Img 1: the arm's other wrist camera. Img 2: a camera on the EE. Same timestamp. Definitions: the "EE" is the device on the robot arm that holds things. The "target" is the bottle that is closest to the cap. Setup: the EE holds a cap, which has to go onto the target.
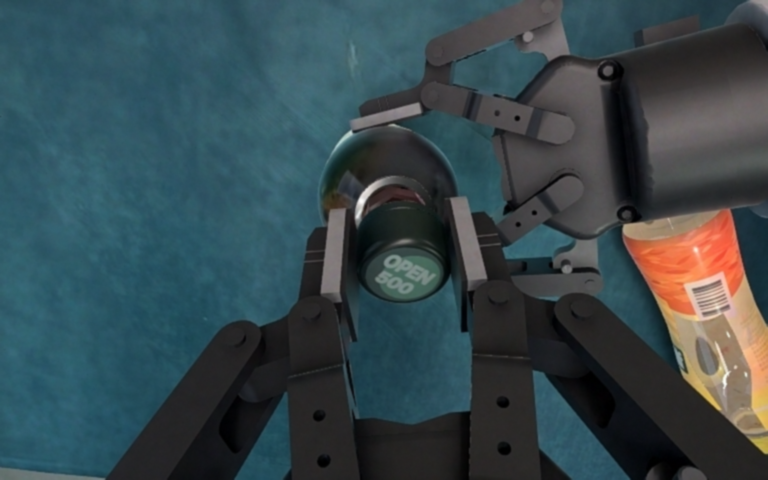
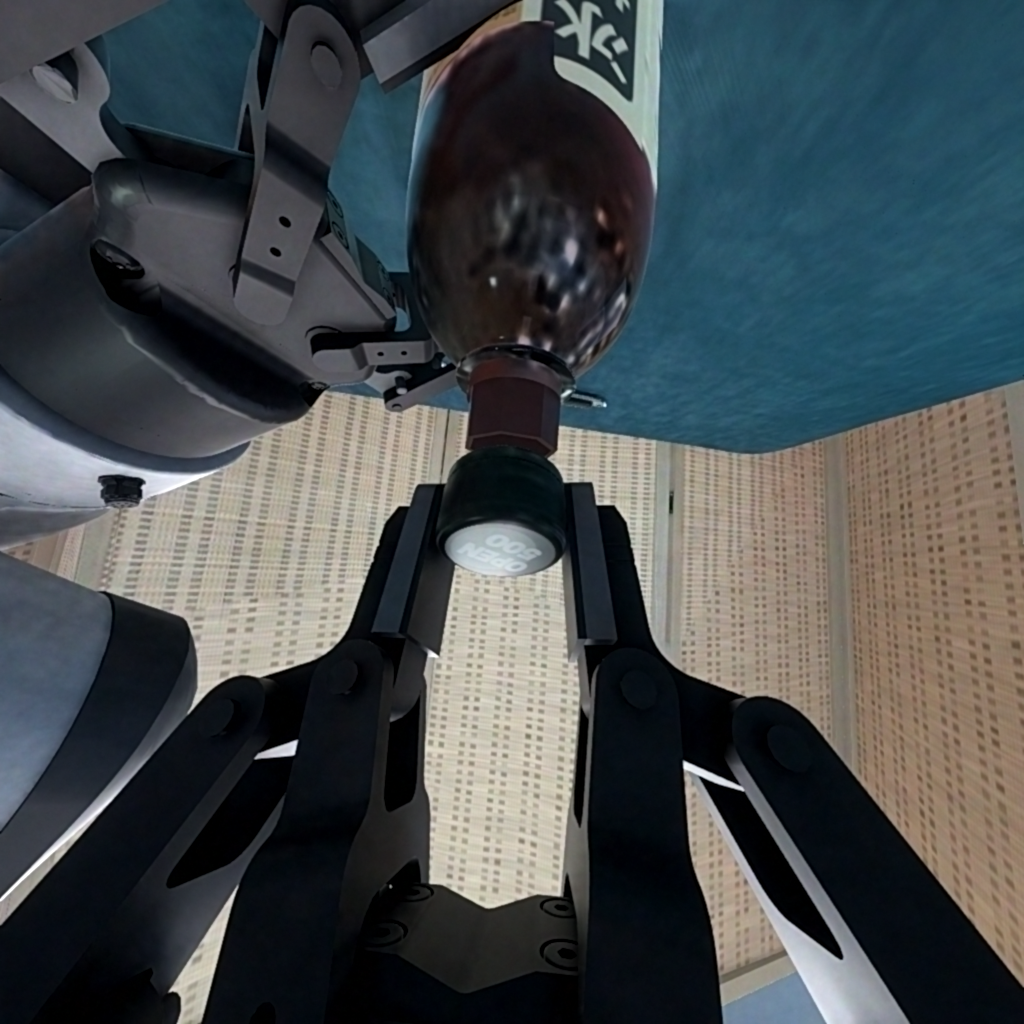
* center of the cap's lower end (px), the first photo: (401, 234)
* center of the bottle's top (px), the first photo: (397, 227)
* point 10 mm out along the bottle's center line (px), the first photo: (400, 234)
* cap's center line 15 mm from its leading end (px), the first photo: (403, 266)
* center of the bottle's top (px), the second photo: (510, 449)
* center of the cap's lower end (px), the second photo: (505, 487)
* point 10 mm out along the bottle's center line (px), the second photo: (507, 486)
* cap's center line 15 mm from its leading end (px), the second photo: (501, 538)
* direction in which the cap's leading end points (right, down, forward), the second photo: [0.05, -0.82, 0.57]
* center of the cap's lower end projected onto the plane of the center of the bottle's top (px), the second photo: (508, 449)
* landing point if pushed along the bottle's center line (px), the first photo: (398, 227)
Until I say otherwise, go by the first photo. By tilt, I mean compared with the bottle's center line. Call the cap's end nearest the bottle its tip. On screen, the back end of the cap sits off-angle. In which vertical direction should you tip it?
Up
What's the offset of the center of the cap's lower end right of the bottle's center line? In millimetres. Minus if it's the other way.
0
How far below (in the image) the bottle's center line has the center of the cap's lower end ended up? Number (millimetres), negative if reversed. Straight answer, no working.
0
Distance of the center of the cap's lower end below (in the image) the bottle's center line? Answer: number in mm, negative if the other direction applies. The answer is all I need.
0
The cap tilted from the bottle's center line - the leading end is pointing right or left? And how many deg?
right, 1°
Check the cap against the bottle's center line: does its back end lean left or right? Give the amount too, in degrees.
left, 1°
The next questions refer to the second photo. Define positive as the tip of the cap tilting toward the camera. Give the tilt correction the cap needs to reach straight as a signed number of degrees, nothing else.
27
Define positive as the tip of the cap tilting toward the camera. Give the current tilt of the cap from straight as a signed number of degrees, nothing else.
-27
